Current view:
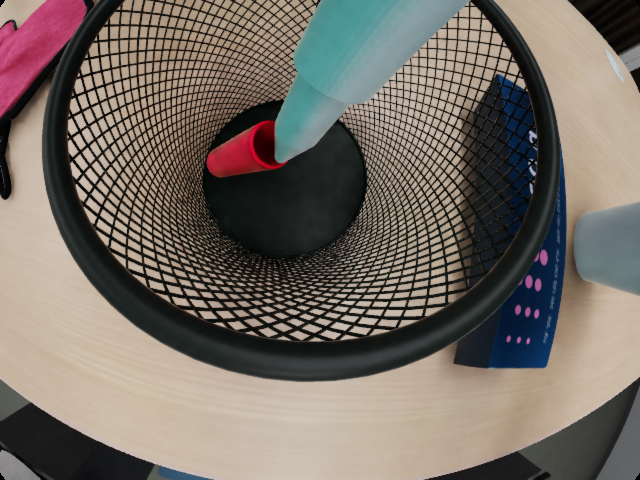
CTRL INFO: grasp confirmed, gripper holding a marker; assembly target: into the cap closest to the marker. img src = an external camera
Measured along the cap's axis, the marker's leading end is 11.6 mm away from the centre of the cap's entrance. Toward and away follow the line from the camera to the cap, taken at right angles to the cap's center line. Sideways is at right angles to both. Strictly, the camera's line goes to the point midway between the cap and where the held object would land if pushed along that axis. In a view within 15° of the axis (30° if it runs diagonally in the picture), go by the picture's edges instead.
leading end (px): (280, 158)
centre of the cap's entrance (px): (272, 144)
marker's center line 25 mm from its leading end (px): (314, 103)
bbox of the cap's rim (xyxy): [253, 123, 289, 165]
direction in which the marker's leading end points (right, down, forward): [-0.39, 0.20, 0.90]
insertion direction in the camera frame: [-0.69, -0.10, 0.72]
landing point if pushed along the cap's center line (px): (258, 164)
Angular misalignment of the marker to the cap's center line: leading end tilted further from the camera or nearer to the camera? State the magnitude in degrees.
11° further
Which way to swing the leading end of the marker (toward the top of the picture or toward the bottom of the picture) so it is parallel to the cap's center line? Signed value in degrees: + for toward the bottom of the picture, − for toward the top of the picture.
-24
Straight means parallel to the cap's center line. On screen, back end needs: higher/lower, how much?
Lower, 24°
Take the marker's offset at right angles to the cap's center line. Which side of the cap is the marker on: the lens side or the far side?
the lens side
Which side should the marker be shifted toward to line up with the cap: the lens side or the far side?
the far side
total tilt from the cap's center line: 26°
